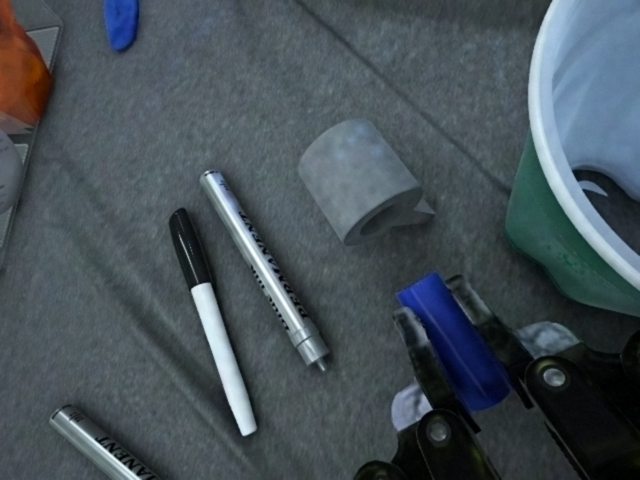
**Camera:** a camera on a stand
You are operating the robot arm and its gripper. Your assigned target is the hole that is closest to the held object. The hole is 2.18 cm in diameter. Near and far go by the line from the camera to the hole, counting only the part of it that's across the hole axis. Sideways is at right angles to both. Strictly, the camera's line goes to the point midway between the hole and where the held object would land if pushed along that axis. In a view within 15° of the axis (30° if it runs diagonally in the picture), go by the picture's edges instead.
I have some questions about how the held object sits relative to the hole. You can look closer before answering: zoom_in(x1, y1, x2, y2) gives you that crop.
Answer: zoom_in(230, 150, 560, 480)
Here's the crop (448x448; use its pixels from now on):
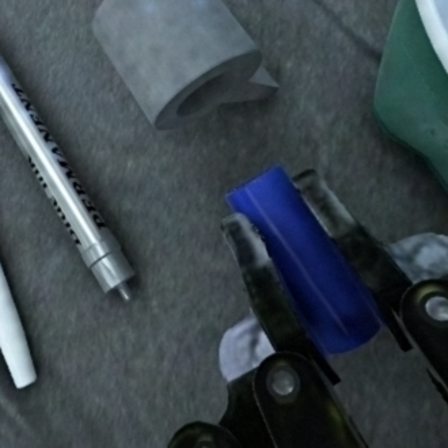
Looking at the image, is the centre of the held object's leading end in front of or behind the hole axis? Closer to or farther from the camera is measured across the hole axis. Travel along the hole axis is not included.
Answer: in front
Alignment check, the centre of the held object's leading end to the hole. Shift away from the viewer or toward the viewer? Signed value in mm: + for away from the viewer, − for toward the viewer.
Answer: +6.1
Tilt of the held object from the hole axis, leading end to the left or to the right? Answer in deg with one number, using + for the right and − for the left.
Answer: +2
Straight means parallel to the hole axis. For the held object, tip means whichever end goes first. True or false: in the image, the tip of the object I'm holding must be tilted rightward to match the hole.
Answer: False
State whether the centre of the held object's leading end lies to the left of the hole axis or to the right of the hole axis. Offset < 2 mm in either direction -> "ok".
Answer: left
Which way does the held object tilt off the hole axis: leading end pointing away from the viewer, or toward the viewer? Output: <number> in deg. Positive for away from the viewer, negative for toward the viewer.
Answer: -6
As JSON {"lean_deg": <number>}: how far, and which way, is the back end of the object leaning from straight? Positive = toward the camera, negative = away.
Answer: {"lean_deg": -6}
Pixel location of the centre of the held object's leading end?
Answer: (251, 179)
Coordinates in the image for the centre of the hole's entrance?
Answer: (208, 93)
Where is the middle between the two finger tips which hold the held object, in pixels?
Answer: (279, 221)
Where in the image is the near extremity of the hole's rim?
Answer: (202, 84)
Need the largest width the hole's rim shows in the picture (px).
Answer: 76
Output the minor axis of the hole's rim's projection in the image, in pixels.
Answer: 20
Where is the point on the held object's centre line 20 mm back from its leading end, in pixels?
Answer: (295, 248)
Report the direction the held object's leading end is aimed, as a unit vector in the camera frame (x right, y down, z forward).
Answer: [-0.50, -0.84, 0.22]
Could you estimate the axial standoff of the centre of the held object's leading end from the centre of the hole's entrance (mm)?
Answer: 27.6
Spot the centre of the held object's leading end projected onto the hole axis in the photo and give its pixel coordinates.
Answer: (264, 173)
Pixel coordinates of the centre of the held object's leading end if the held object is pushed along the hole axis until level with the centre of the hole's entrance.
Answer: (194, 96)
